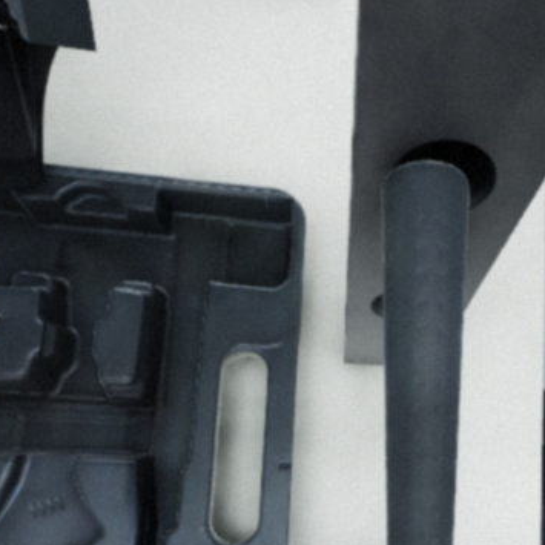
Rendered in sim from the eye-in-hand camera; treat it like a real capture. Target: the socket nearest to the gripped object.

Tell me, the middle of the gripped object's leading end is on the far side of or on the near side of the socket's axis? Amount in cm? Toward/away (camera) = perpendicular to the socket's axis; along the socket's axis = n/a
near side, 0.3 cm

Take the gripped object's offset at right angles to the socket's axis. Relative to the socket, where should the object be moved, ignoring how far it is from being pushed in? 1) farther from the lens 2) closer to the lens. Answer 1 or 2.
1

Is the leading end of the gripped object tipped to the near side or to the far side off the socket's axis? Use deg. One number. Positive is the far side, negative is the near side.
-10

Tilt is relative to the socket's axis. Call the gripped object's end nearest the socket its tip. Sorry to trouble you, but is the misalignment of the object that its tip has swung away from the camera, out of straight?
No

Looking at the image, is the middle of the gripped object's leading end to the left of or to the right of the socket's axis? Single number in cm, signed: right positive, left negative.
-0.5

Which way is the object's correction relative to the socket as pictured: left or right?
Right

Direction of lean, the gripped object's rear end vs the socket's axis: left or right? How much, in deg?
left, 1°

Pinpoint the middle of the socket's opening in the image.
(443, 183)

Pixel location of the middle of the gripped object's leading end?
(425, 183)

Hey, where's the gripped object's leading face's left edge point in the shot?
(382, 184)

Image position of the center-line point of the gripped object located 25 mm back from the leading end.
(423, 281)

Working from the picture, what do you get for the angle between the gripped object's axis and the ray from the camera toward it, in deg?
61°

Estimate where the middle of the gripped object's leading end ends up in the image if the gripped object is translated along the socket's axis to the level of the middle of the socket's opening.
(425, 175)
